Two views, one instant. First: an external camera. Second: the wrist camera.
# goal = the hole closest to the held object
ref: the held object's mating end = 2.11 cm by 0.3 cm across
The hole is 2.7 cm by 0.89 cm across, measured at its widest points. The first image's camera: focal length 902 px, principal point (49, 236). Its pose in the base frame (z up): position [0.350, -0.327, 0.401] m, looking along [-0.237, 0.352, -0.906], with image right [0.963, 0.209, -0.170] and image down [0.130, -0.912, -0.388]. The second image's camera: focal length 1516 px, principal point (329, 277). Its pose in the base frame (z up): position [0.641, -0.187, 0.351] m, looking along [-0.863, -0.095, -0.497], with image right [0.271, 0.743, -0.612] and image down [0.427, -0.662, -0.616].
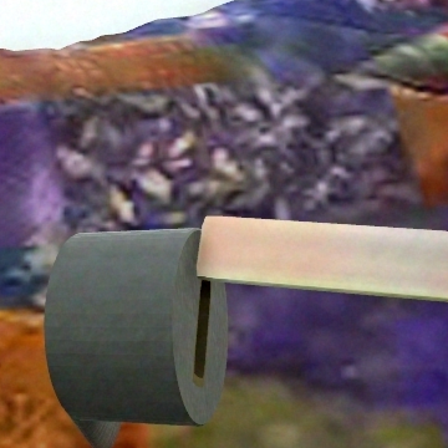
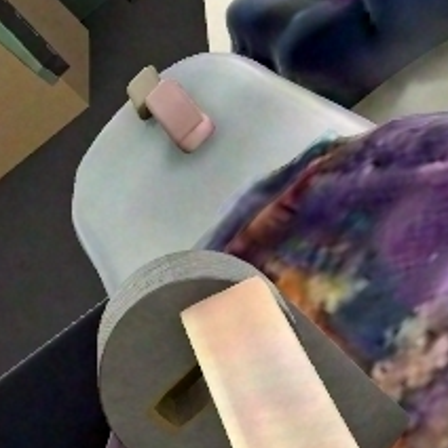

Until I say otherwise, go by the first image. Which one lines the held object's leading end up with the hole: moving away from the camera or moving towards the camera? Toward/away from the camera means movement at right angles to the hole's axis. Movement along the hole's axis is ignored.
away
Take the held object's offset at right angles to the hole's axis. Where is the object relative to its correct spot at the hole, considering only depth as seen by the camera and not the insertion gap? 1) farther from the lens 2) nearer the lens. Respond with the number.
2
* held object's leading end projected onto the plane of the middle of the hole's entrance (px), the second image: (221, 294)
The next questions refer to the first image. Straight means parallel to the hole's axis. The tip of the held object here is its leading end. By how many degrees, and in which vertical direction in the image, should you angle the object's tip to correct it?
6° down
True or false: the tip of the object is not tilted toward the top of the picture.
False
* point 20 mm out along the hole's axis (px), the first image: (281, 326)
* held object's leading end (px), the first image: (198, 246)
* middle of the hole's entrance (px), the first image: (202, 326)
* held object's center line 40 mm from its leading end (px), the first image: (366, 259)
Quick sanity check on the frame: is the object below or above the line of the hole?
Above
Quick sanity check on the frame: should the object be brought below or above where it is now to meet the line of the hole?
Below
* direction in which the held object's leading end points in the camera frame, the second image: [-0.24, -0.36, 0.90]
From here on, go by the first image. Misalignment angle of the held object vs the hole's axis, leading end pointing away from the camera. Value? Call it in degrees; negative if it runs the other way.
-9
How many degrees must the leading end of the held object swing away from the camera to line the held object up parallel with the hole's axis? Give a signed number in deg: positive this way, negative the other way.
9
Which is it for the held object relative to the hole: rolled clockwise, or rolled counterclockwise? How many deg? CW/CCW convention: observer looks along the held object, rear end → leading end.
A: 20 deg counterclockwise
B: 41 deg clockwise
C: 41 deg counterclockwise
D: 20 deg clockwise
D
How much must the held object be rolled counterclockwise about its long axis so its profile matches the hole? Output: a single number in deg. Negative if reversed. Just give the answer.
20
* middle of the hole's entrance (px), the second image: (206, 380)
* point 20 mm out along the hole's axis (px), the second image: (213, 404)
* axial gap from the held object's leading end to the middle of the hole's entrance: 1.0 mm
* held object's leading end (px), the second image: (221, 295)
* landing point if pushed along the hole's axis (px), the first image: (194, 246)
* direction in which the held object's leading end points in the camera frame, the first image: [-0.95, -0.07, 0.30]
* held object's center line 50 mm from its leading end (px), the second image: (264, 386)
